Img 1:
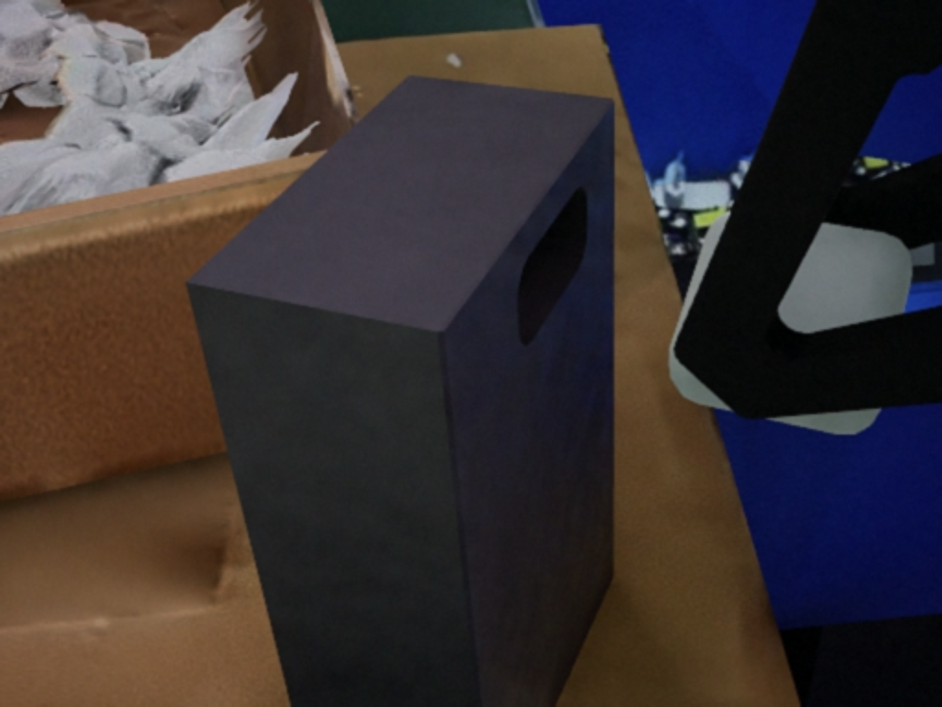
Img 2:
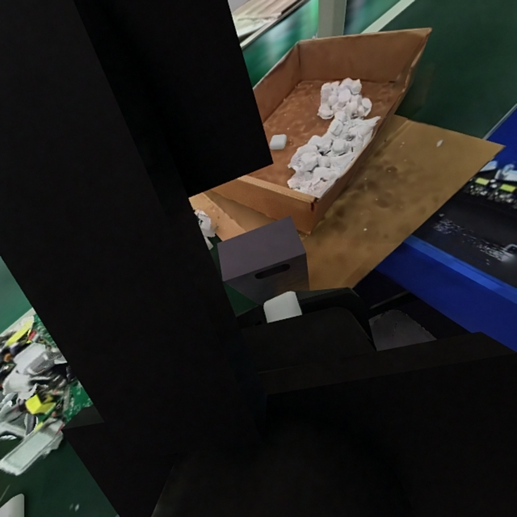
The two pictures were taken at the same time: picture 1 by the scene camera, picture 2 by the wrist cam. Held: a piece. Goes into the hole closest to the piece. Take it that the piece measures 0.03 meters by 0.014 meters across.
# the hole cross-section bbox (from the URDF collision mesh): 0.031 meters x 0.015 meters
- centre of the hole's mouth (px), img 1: (554, 263)
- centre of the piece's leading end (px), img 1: (688, 299)
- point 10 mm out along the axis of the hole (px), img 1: (616, 274)
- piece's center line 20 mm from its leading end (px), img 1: (824, 325)
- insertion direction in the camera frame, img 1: [-0.92, -0.18, 0.36]
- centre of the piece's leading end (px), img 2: (279, 296)
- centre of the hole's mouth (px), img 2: (272, 271)
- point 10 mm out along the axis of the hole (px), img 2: (275, 282)
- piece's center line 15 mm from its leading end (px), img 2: (284, 315)
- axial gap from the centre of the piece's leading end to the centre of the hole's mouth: 21.4 mm
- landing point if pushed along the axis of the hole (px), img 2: (271, 272)
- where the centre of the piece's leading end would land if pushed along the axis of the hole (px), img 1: (553, 276)

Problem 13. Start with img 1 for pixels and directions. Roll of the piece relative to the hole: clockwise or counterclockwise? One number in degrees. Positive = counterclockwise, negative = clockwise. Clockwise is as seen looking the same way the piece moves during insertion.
25

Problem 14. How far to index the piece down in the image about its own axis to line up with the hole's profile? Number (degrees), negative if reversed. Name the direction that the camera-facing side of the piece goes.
-25

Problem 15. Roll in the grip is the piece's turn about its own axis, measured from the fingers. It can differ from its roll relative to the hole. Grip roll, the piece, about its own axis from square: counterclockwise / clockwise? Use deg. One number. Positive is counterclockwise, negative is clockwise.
23

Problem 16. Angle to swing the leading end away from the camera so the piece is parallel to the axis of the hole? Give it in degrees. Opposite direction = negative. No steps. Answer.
1

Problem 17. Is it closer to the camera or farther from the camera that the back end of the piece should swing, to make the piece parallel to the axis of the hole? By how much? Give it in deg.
closer, 1°

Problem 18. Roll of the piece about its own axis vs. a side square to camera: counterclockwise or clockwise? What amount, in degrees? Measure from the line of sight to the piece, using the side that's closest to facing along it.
clockwise, 31°

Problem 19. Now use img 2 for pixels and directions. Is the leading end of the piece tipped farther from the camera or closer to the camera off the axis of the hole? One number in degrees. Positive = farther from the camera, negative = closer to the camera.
-1

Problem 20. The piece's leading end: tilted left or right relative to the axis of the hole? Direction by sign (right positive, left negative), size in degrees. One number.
0
